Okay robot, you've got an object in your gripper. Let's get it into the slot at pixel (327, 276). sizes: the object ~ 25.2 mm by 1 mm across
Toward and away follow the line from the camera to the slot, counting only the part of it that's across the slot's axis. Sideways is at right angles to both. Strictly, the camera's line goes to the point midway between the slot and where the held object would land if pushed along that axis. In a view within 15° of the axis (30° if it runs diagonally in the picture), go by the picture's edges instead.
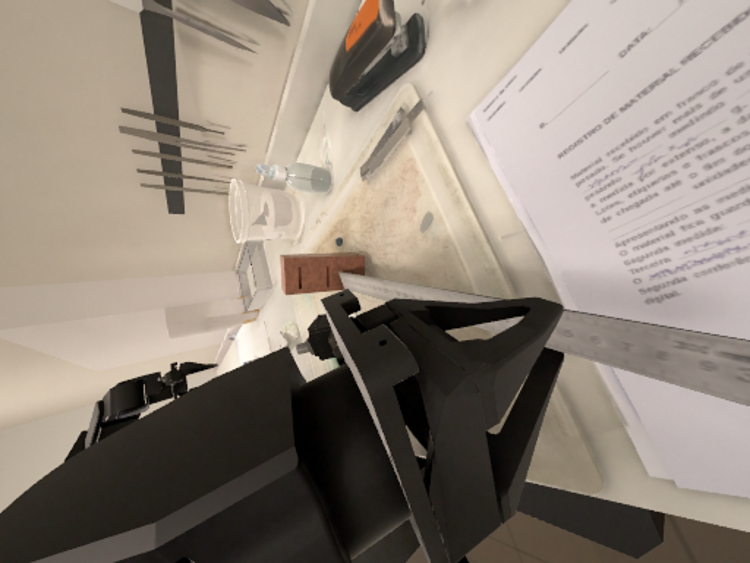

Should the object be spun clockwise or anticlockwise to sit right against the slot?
clockwise

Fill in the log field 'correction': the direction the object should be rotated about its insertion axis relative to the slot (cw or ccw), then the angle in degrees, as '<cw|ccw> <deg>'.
cw 19

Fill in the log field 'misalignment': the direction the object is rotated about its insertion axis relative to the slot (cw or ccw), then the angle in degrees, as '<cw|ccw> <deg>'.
ccw 19

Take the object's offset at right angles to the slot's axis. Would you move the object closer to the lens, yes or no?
Yes

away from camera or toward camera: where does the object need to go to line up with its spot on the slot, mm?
toward camera, 18.0 mm

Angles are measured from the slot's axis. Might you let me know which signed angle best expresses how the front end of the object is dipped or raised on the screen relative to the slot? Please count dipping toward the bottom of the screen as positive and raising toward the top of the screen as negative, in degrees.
+7°

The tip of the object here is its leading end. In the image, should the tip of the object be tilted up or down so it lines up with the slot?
up

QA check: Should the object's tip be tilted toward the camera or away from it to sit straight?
The tip should be tilted 3° away from the camera.

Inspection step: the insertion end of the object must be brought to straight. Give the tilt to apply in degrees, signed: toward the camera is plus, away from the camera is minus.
-3°
